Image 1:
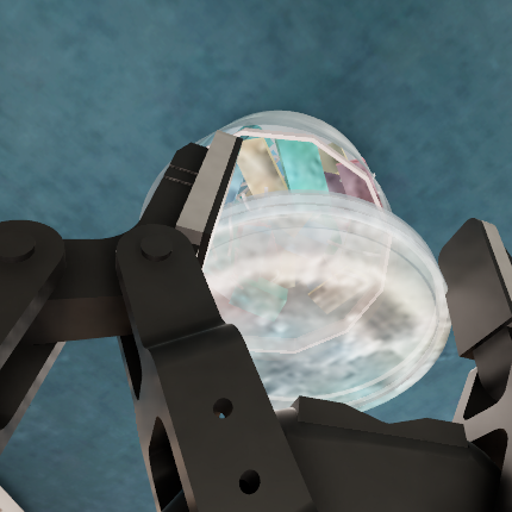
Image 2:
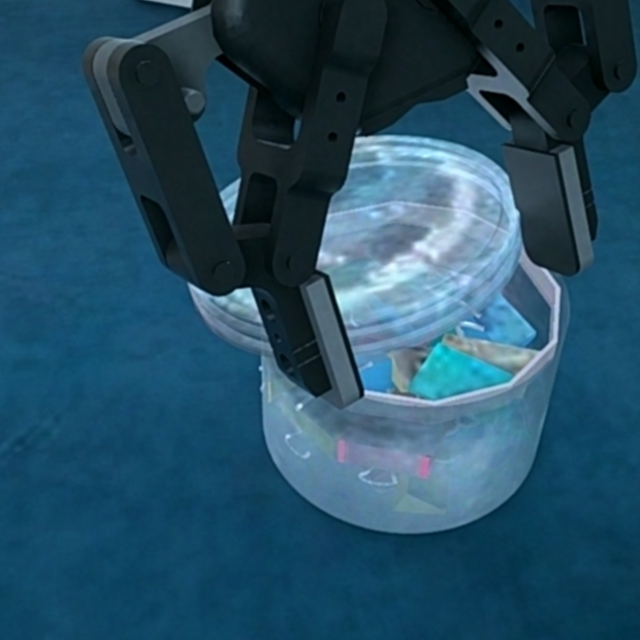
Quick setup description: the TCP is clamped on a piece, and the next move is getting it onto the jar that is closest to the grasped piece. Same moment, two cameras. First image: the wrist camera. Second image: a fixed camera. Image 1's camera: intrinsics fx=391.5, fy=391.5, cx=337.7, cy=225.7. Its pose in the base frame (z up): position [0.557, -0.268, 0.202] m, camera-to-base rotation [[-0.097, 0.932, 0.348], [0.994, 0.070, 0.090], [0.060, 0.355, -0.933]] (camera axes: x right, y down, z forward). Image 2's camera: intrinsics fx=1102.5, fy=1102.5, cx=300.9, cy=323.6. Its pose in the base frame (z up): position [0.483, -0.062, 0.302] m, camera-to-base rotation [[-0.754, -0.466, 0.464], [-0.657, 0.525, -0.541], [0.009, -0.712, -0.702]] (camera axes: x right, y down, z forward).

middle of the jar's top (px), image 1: (271, 255)
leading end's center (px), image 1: (302, 313)
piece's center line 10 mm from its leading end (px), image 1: (302, 335)
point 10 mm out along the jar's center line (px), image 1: (268, 266)
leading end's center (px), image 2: (353, 253)
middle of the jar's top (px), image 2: (413, 292)
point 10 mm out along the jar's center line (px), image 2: (416, 269)
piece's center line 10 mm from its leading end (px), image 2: (348, 226)
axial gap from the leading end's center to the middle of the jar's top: 16 mm
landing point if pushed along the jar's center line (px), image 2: (351, 293)
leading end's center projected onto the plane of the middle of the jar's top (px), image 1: (303, 290)

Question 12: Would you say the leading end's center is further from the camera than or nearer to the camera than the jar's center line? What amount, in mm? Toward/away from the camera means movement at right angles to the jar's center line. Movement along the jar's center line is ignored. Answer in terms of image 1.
14 mm further

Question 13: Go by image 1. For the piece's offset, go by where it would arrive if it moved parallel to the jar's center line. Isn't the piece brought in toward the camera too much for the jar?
No

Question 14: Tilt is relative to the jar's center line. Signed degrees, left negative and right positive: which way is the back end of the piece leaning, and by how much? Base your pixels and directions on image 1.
+3°

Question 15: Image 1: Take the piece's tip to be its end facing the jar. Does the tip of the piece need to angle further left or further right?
Further right

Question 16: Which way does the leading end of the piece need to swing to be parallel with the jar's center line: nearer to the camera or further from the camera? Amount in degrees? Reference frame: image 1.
13° further

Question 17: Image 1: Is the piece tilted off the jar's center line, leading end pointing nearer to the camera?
yes
